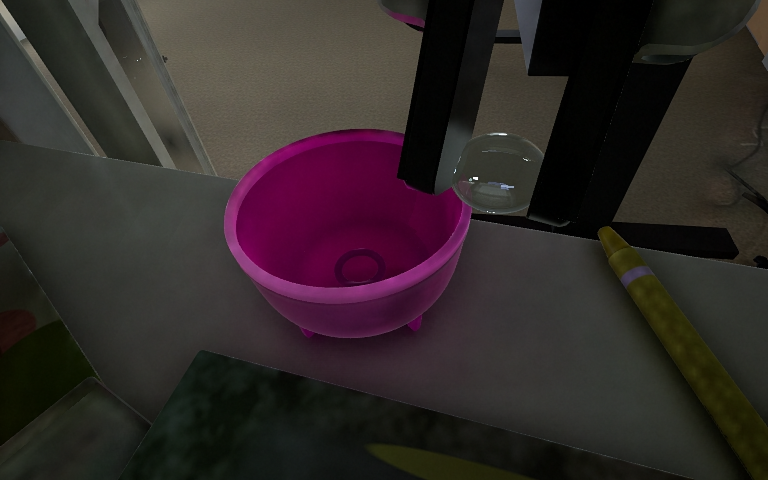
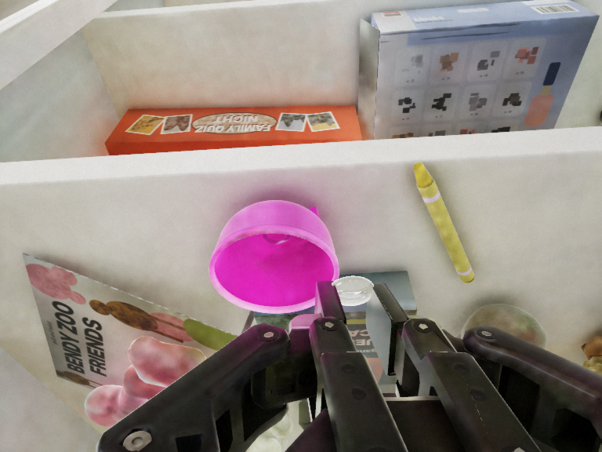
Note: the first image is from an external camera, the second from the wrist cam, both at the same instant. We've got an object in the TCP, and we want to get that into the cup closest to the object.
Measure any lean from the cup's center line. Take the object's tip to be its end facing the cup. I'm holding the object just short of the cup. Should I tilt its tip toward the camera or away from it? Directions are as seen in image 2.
Away from the camera.

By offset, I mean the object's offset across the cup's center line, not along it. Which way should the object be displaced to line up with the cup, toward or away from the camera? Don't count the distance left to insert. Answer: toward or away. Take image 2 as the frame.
away

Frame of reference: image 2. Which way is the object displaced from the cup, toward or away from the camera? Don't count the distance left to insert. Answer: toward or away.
toward

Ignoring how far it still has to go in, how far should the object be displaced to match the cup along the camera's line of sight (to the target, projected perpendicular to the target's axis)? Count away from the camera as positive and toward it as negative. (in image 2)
+3.8 mm

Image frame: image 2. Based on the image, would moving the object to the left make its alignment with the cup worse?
No

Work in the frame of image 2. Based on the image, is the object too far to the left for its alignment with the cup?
No
